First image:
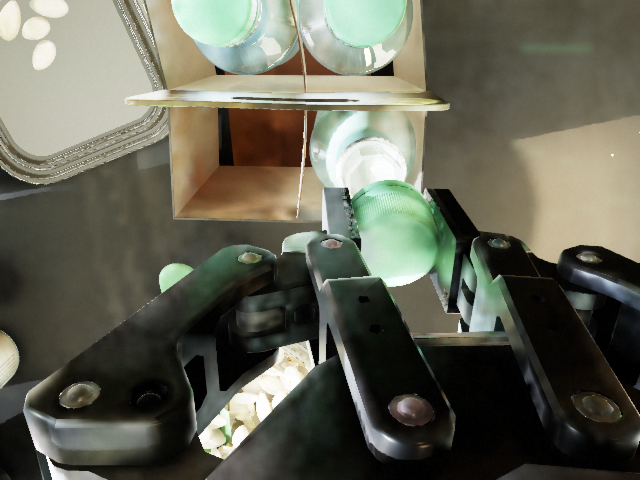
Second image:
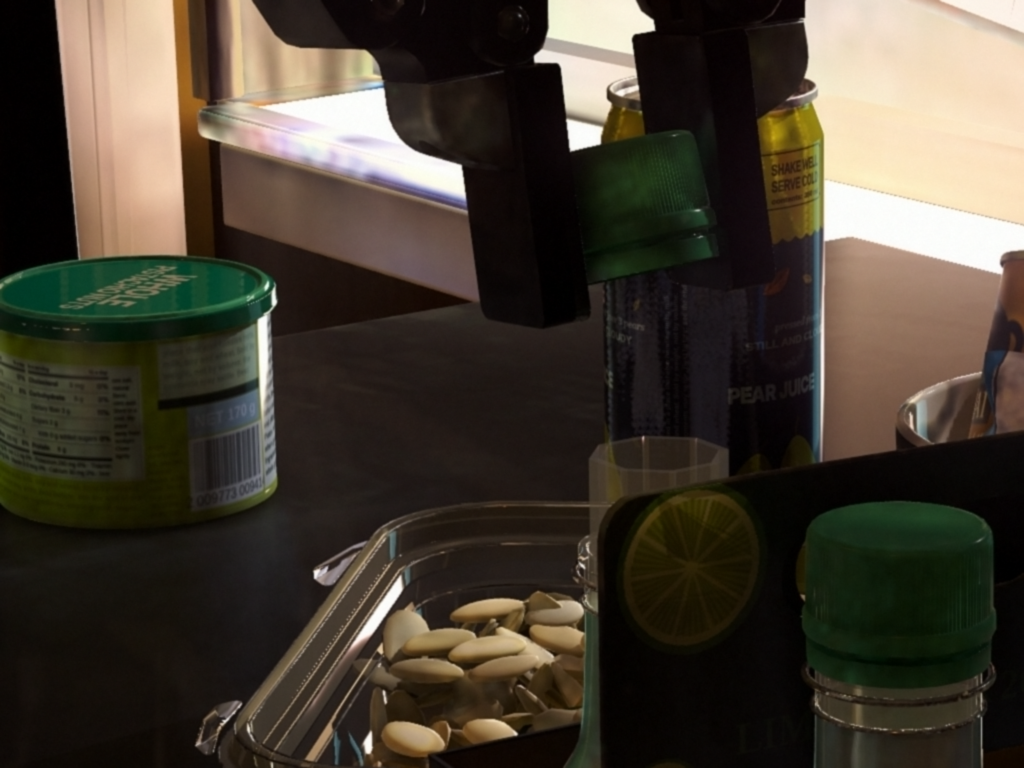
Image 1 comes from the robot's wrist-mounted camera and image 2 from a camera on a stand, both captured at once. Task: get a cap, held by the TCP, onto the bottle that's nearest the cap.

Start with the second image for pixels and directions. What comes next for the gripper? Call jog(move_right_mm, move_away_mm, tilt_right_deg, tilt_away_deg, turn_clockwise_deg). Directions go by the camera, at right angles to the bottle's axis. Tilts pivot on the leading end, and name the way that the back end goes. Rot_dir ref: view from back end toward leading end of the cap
jog(3.0, -2.4, 11, -14, 0)
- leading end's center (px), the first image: (386, 215)
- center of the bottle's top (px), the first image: (374, 183)
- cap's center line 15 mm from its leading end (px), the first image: (393, 245)
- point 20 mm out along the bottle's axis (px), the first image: (379, 197)
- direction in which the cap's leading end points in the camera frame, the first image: [-0.05, -0.59, 0.80]
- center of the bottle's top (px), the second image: (659, 454)
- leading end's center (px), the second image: (636, 274)
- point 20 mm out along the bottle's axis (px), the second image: (657, 321)
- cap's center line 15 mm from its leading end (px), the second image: (614, 173)
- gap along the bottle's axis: 26.5 mm
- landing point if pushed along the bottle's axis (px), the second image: (638, 449)
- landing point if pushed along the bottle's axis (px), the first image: (378, 193)
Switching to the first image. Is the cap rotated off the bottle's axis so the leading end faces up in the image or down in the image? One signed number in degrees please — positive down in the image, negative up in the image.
-17
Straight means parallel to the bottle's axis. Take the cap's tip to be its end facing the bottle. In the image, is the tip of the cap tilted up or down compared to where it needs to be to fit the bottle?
up
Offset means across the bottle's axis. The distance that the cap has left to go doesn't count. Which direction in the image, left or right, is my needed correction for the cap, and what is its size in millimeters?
Left, 1.4 mm
